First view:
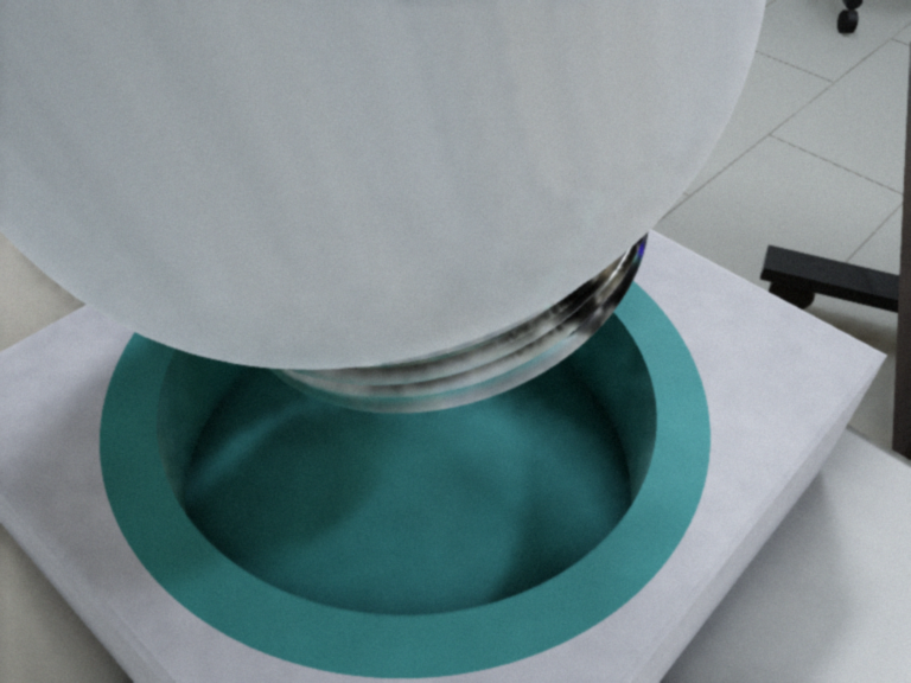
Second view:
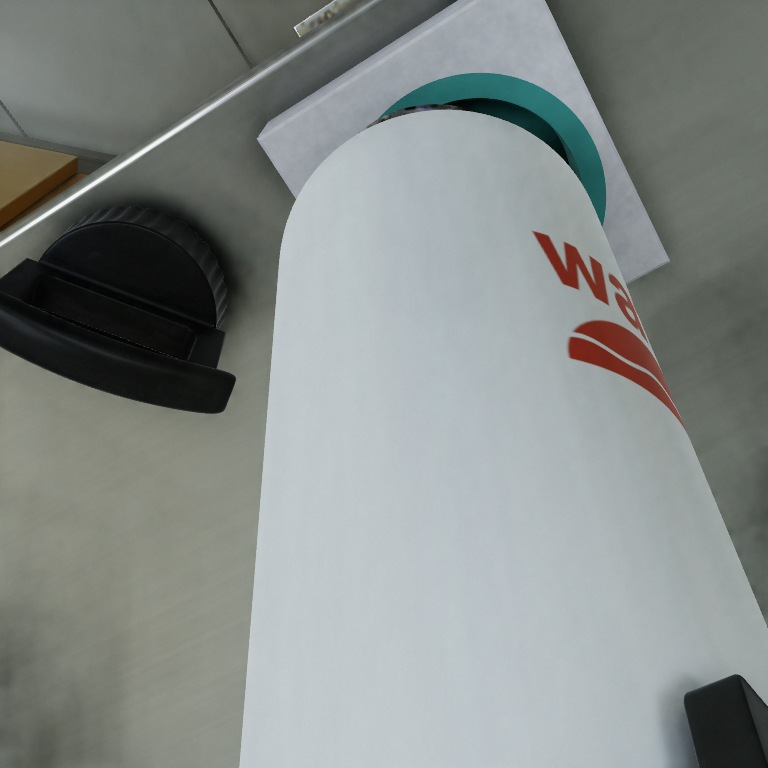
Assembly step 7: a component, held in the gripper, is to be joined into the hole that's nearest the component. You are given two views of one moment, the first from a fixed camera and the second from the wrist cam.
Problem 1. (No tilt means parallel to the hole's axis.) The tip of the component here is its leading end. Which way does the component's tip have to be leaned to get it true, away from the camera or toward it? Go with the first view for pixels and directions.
Toward
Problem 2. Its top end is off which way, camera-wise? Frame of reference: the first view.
Toward the camera.
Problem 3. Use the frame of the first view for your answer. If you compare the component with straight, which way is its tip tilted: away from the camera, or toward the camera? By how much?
Away from the camera, 7 degrees
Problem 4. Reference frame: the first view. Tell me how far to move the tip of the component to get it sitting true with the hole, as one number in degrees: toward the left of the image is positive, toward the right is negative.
15°
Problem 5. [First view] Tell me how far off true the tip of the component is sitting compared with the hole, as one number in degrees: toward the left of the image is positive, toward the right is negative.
-15°
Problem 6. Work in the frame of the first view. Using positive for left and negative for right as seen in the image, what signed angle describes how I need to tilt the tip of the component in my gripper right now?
15°
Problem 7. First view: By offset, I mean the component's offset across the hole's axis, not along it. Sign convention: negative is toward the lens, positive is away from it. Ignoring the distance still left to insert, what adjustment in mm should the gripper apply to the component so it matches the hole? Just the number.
-18
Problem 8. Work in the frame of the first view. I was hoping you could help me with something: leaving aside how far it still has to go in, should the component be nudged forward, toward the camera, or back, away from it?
forward
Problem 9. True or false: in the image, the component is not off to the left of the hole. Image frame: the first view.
True
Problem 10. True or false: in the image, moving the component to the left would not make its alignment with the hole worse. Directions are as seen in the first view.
True
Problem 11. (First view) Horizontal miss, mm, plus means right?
3 mm
